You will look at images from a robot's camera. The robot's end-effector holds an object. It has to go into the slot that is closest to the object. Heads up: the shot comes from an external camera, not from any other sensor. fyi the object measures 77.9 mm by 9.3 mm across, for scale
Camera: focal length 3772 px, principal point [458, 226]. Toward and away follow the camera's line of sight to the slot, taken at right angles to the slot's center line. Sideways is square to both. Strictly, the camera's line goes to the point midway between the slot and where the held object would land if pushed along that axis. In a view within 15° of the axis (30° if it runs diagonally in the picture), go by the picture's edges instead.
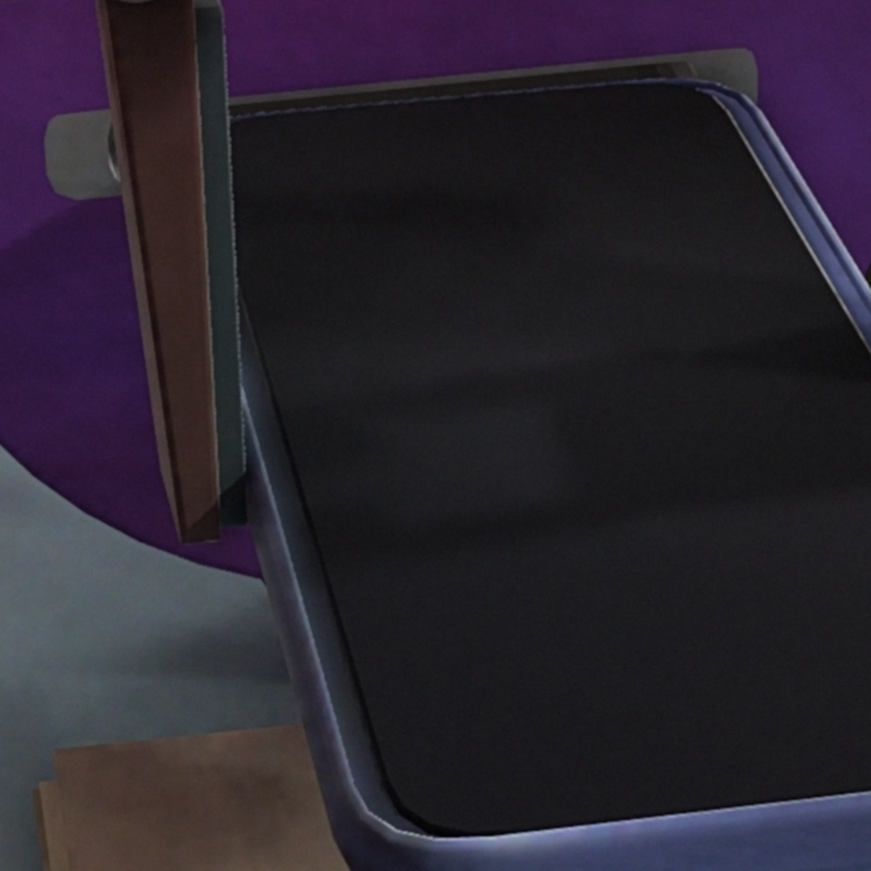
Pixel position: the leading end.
[449, 121]
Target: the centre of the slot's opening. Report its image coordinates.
[407, 123]
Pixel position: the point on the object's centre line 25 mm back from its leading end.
[486, 205]
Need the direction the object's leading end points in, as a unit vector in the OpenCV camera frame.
[-0.19, -0.44, 0.88]
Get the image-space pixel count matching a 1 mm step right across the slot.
7.6
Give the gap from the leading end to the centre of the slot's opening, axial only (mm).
5
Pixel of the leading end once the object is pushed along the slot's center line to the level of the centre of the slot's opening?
[442, 106]
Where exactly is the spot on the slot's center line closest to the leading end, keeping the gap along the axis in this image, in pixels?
[414, 138]
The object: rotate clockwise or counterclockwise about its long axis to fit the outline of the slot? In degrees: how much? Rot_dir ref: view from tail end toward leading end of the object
1 degree counterclockwise
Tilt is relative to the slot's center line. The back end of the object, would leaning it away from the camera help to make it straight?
No
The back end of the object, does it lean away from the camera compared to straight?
Yes
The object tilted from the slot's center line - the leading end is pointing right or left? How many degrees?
1 degree right
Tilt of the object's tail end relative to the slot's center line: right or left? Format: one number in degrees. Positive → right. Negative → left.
-1
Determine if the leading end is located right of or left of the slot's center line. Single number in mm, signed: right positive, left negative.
+5
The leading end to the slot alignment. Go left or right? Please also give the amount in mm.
5 mm left
